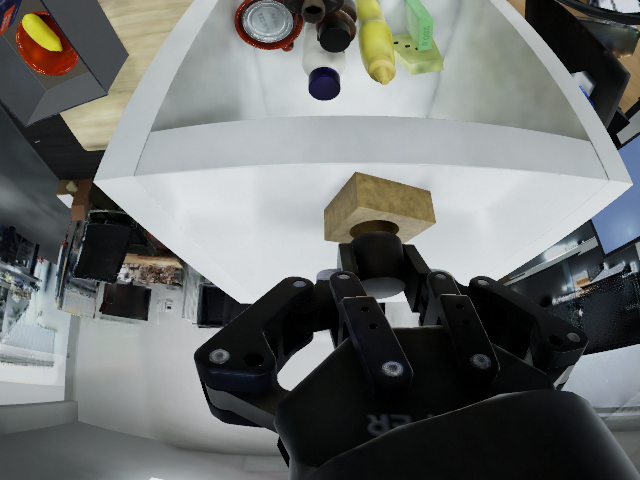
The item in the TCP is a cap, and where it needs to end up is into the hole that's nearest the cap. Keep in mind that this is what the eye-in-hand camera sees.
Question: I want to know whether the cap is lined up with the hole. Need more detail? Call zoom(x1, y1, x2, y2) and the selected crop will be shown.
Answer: zoom(270, 170, 450, 350)
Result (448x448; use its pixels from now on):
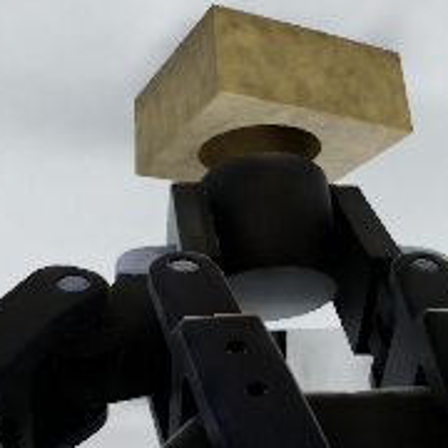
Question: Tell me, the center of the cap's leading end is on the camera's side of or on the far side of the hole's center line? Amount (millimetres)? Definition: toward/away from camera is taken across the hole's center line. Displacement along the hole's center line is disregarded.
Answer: 14.1 mm to the camera's side
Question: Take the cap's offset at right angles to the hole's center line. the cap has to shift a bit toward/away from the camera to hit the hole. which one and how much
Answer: away, 14.1 mm
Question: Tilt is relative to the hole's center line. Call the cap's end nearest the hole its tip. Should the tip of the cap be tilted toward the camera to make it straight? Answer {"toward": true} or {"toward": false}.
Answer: {"toward": true}
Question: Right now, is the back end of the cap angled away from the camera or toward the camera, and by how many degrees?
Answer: Toward the camera, 11 degrees
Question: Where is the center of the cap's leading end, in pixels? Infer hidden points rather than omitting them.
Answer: (261, 189)
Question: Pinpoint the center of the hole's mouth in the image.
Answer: (259, 152)
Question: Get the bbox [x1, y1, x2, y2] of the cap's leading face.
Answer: [195, 150, 327, 223]
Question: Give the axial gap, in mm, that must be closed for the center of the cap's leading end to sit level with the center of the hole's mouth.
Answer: 15.5 mm
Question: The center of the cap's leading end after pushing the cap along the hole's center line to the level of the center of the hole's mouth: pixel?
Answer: (257, 128)
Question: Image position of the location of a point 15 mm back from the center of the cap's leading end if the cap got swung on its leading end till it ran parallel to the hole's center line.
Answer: (265, 253)
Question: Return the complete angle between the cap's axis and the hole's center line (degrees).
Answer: 11
